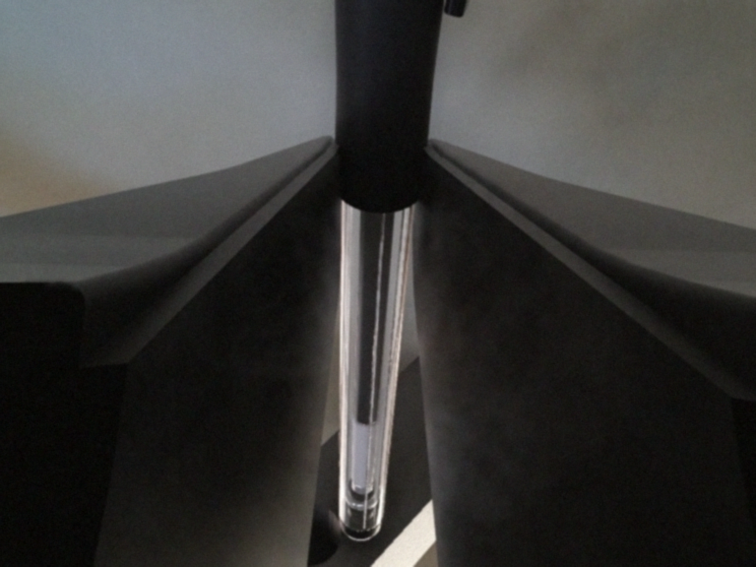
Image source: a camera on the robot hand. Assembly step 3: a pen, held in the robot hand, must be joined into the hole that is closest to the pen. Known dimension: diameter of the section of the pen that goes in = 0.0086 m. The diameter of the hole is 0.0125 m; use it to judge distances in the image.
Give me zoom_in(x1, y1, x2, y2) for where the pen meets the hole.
zoom_in(230, 307, 490, 567)
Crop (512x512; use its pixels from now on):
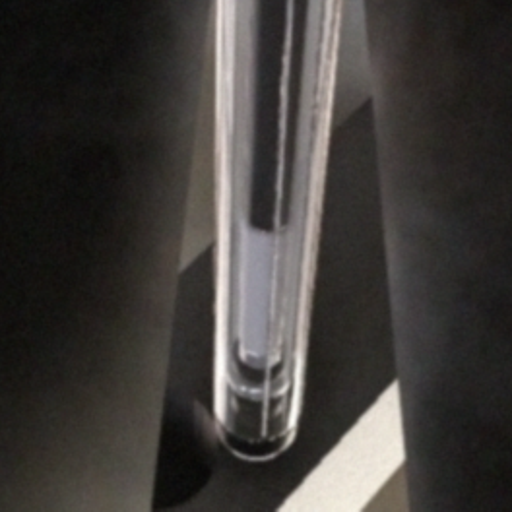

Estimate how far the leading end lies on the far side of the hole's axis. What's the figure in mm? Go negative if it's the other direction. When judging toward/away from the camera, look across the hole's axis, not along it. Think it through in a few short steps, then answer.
Leading end at (256, 426), hole at (155, 446)
Gap along the axis ≈ 1.8 mm
Pushed straight in, it lands at (255, 433)
Its miss has a component of 14.9 px away from the camera
Scale that way ≈ 9.78 px/mm
Offset = 14.9 / 9.78 = 1.5 mm
Answer: 1.5
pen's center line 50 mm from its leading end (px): (274, 103)
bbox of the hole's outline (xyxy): [92, 387, 217, 509]
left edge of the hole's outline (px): (92, 446)
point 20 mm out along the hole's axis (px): (152, 359)
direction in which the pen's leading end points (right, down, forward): [-0.04, 0.72, 0.69]
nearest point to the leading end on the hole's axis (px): (155, 439)
